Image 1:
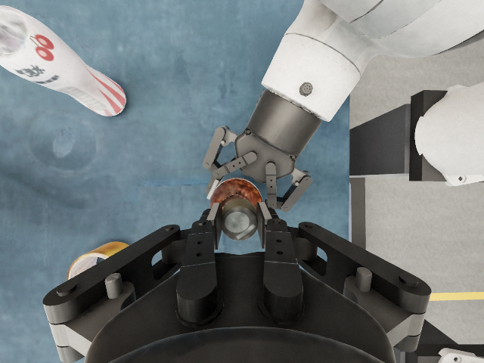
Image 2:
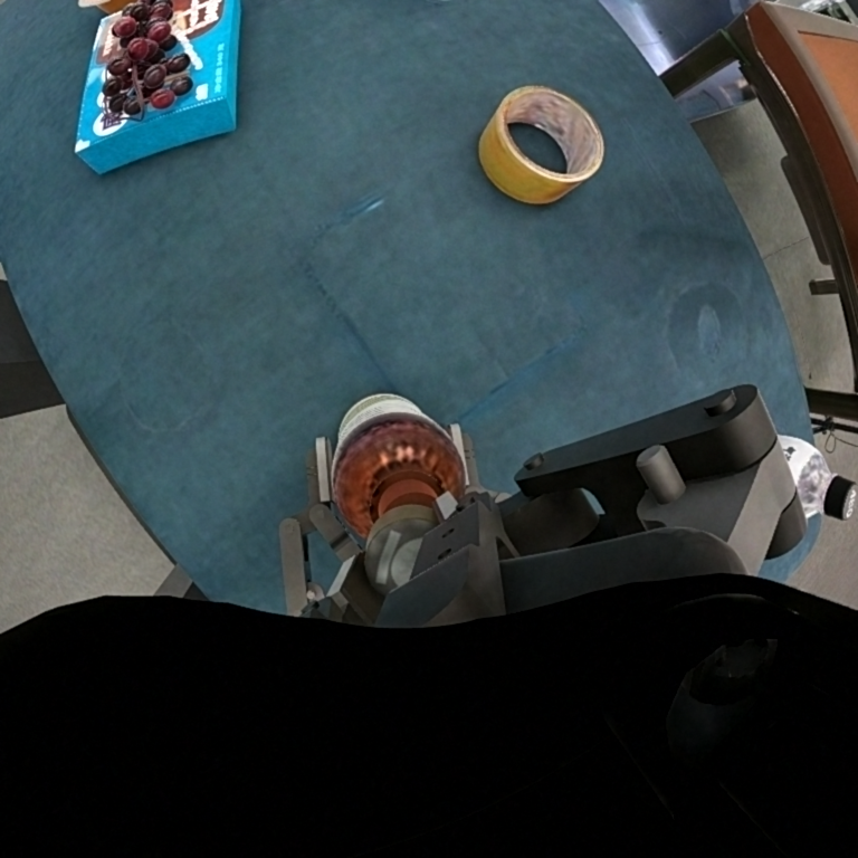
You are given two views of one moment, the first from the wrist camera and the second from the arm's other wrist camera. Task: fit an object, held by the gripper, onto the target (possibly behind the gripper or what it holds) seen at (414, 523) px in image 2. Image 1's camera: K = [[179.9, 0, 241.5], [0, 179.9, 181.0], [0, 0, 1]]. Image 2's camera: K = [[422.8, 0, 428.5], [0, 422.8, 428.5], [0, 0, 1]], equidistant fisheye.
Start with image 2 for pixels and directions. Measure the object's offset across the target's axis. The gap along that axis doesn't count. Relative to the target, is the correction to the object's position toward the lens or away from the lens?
Toward the lens
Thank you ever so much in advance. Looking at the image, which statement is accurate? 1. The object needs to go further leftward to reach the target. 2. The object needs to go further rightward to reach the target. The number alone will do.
2
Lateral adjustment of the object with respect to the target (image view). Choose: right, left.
Right
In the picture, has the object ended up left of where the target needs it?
Yes
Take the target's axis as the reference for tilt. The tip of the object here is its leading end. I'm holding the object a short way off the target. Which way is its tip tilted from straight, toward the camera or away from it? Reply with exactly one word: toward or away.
away
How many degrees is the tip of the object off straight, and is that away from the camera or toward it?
11°, away from the camera
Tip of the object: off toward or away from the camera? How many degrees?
Away, 11°
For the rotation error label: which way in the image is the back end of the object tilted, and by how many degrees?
Left, 4°
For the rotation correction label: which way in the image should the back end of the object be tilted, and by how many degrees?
Right, 4°
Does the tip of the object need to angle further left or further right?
Further left
